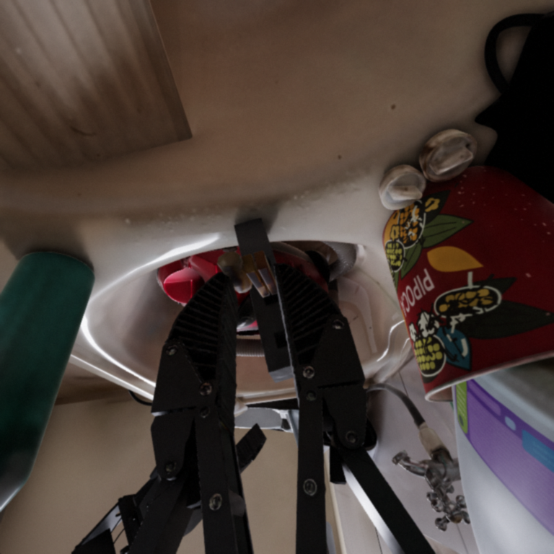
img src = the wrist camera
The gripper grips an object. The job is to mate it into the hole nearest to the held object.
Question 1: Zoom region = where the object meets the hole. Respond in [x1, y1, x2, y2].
[210, 230, 320, 340]
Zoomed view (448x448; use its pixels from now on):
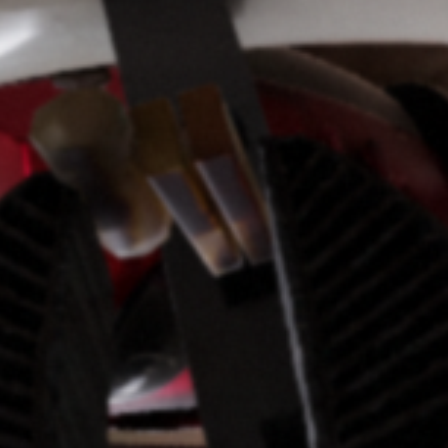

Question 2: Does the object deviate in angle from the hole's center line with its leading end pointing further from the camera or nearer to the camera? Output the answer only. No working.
further

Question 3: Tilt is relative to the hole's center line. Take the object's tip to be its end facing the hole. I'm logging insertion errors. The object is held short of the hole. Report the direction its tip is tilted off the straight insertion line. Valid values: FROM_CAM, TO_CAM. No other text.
FROM_CAM

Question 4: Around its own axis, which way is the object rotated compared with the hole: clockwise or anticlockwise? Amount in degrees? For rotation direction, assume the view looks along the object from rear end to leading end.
clockwise, 2°

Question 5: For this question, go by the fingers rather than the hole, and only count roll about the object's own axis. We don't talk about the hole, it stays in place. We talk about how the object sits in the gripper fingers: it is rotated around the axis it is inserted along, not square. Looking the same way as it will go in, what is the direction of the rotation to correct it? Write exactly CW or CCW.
CW

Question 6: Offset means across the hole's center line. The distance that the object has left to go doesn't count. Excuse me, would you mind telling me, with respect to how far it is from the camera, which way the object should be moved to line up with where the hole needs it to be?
Farther from the camera
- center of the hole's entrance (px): [252, 272]
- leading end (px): [240, 240]
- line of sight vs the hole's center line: 33°
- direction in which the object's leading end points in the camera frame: [0.11, 0.31, 0.94]
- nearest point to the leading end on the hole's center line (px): [238, 230]
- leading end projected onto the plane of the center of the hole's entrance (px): [254, 282]
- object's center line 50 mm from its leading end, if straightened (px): [172, 42]
